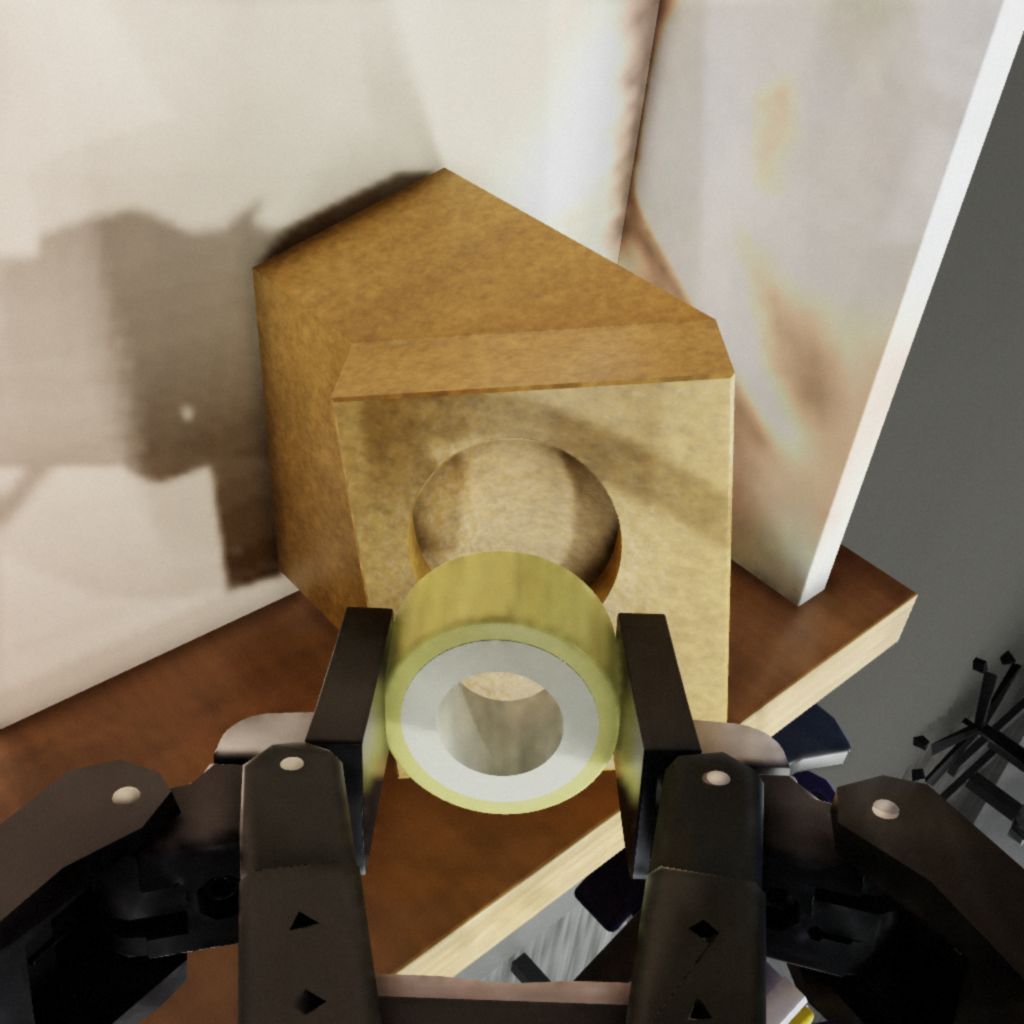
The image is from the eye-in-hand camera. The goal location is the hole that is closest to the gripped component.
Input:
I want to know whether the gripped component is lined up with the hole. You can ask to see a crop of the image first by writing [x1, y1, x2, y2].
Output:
[210, 330, 760, 880]
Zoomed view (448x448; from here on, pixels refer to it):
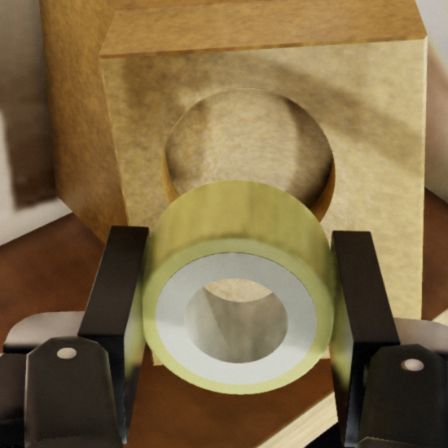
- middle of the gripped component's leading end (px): (239, 261)
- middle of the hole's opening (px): (247, 177)
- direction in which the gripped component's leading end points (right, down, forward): [0.02, -0.58, 0.82]
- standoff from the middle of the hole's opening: 27 mm
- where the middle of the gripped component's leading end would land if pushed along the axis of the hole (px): (243, 187)
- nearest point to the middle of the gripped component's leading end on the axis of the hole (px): (244, 250)

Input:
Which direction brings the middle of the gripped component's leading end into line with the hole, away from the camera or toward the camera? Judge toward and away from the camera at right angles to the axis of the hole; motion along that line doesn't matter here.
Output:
toward

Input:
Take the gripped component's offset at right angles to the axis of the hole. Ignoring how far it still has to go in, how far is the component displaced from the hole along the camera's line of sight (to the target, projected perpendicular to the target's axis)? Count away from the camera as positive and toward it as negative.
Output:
+3 mm

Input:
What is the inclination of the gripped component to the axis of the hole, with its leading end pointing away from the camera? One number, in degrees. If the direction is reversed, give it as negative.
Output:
-4.8
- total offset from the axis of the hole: 3 mm
